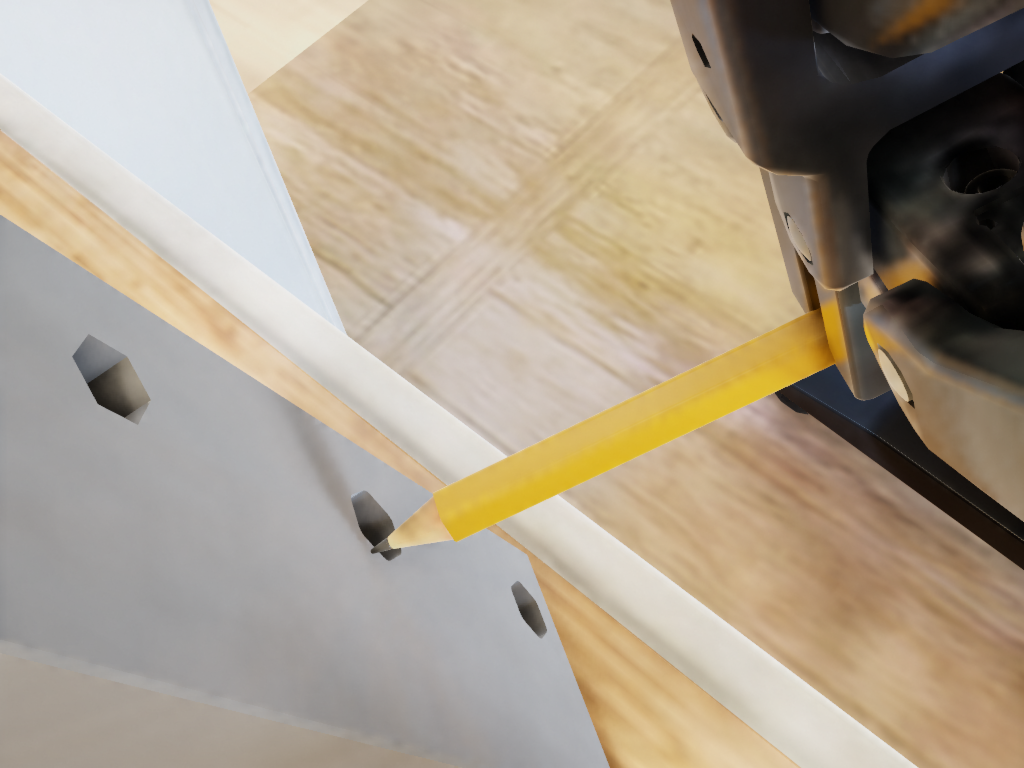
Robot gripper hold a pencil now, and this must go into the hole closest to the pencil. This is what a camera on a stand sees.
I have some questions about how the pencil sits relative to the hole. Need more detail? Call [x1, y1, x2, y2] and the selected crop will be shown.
[260, 400, 560, 700]
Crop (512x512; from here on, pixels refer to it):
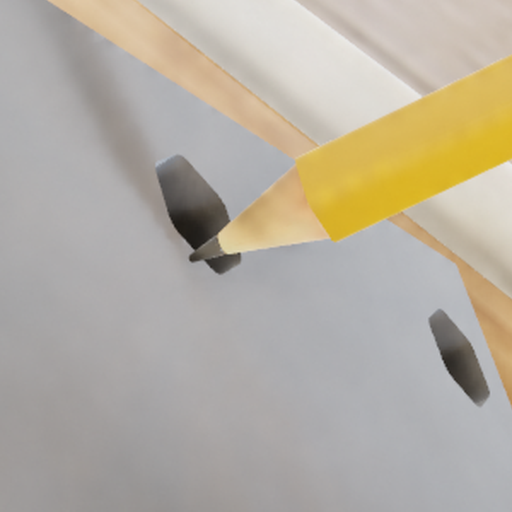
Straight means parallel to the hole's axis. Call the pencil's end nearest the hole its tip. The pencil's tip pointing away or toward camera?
toward
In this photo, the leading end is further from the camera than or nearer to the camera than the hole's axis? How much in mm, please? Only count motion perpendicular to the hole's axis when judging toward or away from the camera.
Nearer, 7.4 mm
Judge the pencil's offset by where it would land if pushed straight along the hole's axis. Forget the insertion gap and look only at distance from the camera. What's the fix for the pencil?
Move it away from the camera.
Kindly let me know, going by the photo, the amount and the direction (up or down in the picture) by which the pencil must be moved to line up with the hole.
Up, 2.9 mm
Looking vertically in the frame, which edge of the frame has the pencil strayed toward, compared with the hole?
The bottom edge
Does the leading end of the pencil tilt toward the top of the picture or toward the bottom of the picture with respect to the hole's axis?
Up
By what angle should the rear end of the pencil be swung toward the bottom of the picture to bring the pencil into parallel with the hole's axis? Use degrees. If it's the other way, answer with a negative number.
-4.9
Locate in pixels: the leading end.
(189, 259)
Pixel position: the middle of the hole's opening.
(199, 213)
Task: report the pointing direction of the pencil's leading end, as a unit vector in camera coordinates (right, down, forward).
[-0.89, 0.44, 0.14]
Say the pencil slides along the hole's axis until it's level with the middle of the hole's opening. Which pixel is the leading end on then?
(186, 261)
